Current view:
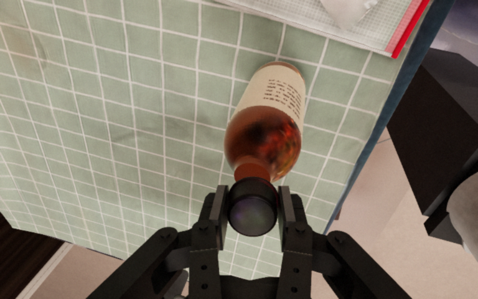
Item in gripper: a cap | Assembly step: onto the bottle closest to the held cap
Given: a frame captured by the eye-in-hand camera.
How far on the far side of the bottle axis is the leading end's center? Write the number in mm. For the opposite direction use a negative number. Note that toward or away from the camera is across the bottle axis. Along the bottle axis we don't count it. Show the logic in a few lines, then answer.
Leading end at (253, 198), bottle at (252, 177)
Gap along the axis ≈ 16.7 mm
Pushed straight on, it lands at (257, 182)
Its miss has a component of 2.9 px away from the camera
Scale that way ≈ 1.05 px/mm
Offset = 2.9 / 1.05 = 2.8 mm
=> +2.8

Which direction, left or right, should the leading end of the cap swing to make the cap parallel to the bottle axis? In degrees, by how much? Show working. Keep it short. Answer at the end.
Leading end at (253, 198)
20 mm back along its center line: (251, 216)
If it were straight, that would be at (247, 221)
The difference has a component of 3.0 px right
At about 1.67 px/mm, that's 3.0 / 1.67 = 1.8 mm
Its back end leans asin(1.8 / 20) = 5° that way, so its leading end points left
=> 5° right

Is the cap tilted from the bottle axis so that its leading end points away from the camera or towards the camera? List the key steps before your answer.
Leading end at (253, 198)
20 mm back along its center line: (251, 216)
If it were straight, that would be at (247, 221)
The difference has a component of 5.5 px towards the camera
At about 1.1 px/mm, that's 5.5 / 1.1 = 5.0 mm
Its back end leans asin(5.0 / 20) = 14° that way, so its leading end points away from the camera
=> away

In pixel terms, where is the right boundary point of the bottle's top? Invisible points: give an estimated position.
(270, 183)

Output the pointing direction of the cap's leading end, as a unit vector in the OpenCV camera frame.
[0.08, -0.37, 0.93]

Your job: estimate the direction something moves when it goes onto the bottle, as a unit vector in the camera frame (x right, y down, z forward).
[0.22, -0.56, 0.80]
